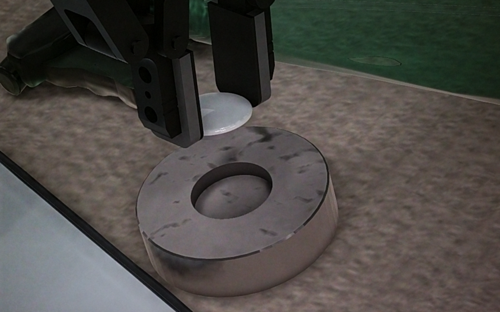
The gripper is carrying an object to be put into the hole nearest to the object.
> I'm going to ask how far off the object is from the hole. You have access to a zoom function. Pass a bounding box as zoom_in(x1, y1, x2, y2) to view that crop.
zoom_in(120, 80, 340, 300)
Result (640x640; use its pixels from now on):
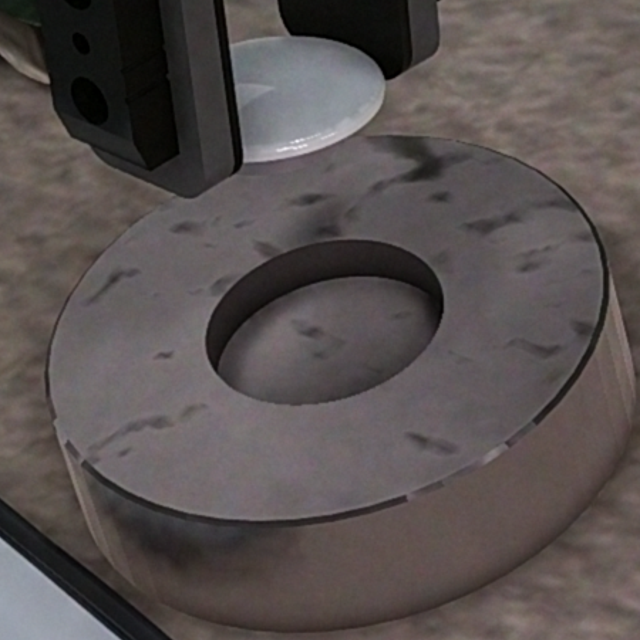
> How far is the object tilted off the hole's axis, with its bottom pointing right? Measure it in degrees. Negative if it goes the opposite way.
-7
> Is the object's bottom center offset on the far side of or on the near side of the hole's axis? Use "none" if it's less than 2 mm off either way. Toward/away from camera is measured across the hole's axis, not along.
far side
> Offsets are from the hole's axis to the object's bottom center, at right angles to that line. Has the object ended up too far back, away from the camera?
Yes
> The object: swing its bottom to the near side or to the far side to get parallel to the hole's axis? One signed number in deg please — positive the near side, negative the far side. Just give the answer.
-10
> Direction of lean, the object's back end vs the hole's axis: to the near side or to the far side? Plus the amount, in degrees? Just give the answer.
far side, 10°
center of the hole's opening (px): (324, 320)
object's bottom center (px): (272, 137)
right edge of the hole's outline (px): (441, 286)
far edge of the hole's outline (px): (302, 246)
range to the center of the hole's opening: 70.2 cm
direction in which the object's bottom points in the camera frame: [0.12, 0.86, 0.49]
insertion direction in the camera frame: [0.21, 0.74, 0.63]
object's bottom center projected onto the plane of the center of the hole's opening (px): (303, 244)
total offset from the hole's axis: 15.5 mm
